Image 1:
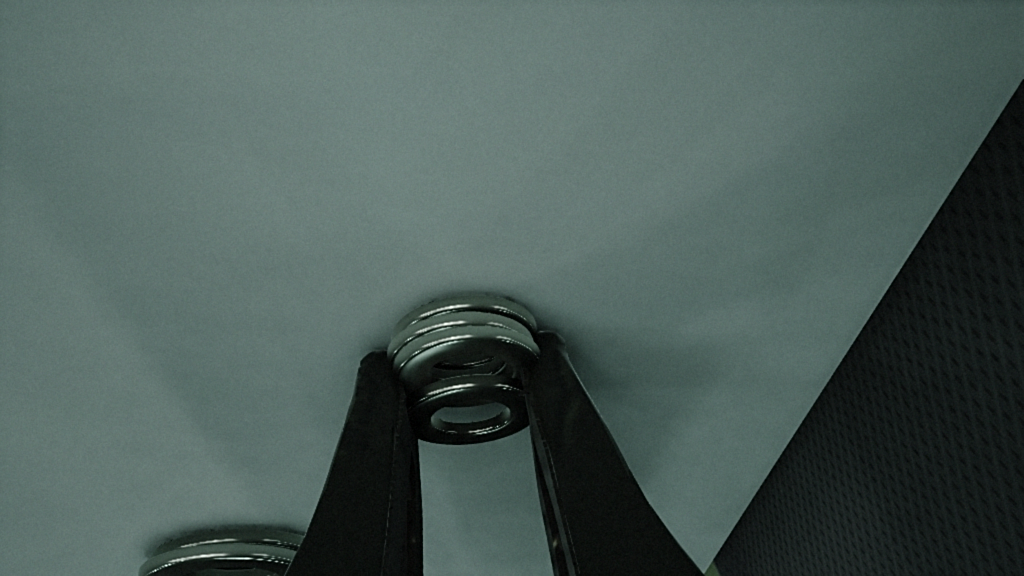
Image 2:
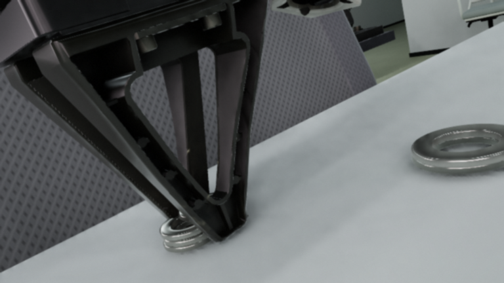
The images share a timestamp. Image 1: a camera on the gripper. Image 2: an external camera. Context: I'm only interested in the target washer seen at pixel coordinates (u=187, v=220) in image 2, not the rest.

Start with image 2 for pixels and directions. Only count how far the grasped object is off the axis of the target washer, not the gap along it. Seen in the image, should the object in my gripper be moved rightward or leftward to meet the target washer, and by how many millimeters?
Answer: Leftward, 7.4 mm
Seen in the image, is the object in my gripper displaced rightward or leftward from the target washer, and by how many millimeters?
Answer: Rightward, 7.4 mm
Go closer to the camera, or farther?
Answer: Closer.
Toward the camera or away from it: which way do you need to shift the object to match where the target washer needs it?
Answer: Toward
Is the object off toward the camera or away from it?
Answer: away
